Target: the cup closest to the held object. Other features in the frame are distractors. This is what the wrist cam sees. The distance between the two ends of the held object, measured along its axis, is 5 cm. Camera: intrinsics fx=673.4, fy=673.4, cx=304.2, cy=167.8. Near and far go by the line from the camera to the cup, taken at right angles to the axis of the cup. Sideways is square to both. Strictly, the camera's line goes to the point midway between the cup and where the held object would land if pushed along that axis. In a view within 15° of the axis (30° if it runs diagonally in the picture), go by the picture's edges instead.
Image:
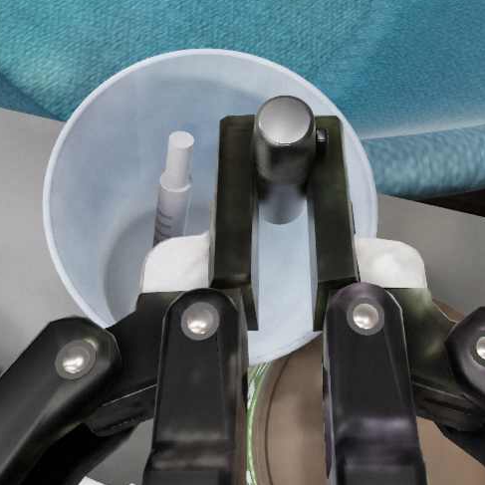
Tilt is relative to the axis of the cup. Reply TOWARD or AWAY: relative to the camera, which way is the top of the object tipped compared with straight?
TOWARD
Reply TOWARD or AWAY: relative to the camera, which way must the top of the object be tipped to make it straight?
AWAY
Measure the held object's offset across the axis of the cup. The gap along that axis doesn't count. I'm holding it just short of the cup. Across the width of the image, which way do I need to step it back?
To the left.
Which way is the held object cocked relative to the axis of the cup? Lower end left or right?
Right
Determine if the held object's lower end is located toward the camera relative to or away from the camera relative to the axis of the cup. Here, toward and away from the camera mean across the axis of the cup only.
Toward
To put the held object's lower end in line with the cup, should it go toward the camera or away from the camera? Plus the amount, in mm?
Away, 3 mm
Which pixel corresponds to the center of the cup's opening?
(220, 195)
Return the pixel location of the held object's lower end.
(279, 199)
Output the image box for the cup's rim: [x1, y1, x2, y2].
[50, 53, 372, 360]
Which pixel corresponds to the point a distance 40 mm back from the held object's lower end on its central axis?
(283, 140)
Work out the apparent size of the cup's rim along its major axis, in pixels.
323 px
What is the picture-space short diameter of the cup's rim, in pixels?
304 px
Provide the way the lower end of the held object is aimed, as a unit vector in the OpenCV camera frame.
[-0.05, 0.31, 0.95]
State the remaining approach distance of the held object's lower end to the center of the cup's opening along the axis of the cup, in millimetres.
26 mm
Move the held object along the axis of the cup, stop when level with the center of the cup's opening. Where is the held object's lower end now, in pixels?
(258, 228)
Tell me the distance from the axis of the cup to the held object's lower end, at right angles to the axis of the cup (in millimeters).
14 mm
